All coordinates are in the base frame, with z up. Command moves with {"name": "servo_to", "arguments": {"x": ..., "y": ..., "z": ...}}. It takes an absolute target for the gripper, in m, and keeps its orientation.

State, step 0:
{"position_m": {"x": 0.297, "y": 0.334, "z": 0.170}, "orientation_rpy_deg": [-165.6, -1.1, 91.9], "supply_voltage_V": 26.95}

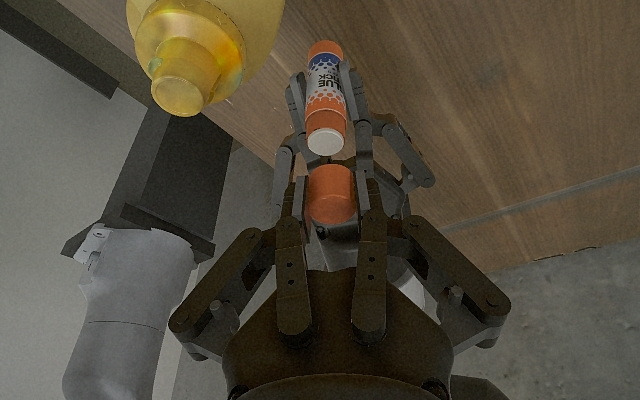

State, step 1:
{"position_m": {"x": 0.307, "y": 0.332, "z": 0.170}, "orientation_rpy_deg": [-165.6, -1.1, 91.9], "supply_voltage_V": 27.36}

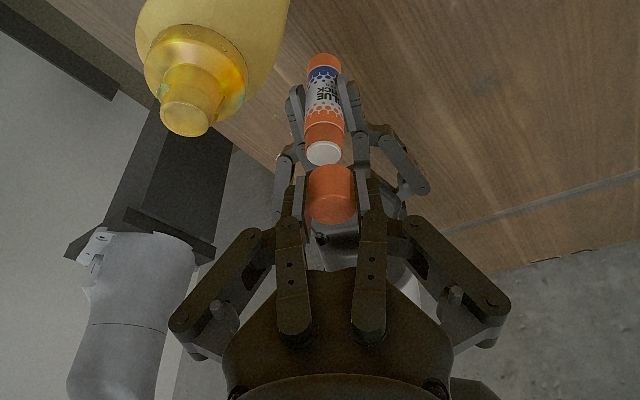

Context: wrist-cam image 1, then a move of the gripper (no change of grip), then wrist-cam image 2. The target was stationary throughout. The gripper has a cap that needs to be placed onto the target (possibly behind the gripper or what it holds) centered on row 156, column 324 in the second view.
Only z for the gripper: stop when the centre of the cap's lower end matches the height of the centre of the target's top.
{"name": "servo_to", "arguments": {"x": 0.307, "y": 0.332, "z": 0.149}}
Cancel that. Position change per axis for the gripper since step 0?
{"x": 0.010, "y": -0.002, "z": 0.000}
